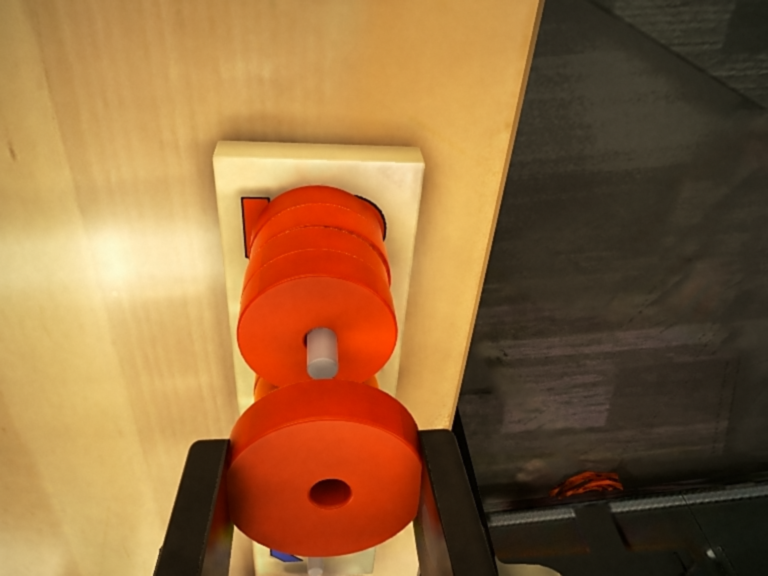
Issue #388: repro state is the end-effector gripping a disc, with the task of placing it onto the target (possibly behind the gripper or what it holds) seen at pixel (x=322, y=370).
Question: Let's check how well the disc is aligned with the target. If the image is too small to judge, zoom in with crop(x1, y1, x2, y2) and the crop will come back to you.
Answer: crop(140, 256, 460, 576)
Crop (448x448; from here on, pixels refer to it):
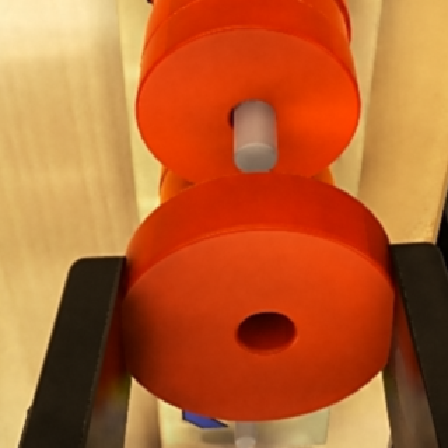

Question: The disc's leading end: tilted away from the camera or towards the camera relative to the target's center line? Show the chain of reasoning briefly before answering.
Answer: If it were straight, the disc would be seen about 52° from end-on
It's seen about 47° from end-on
Its rear end leans 52 - 47 = 5° towards the camera, so its leading end points away from the camera
Answer: away

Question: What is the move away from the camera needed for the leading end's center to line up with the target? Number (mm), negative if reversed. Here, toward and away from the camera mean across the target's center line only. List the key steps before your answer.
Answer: Leading end at (260, 273), target at (255, 160)
Gap along the axis ≈ 19.7 mm
Pushed straight on, it lands at (257, 170)
Its miss has a component of 9.4 px away from the camera
Scale that way ≈ 4.57 px/mm
Offset = 9.4 / 4.57 = 2.1 mm
Answer: -2.1

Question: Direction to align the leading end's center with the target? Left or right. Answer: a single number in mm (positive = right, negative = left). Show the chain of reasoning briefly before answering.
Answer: Leading end at (260, 273), target at (255, 160)
Gap along the axis ≈ 19.7 mm
Pushed straight on, it lands at (257, 170)
Its miss has a component of 1.8 px right
Scale that way ≈ 6.46 px/mm
Offset = 1.8 / 6.46 = 0.3 mm
Answer: -0.3
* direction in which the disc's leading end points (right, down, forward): [-0.09, -0.52, 0.85]
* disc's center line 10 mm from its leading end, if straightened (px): (261, 337)
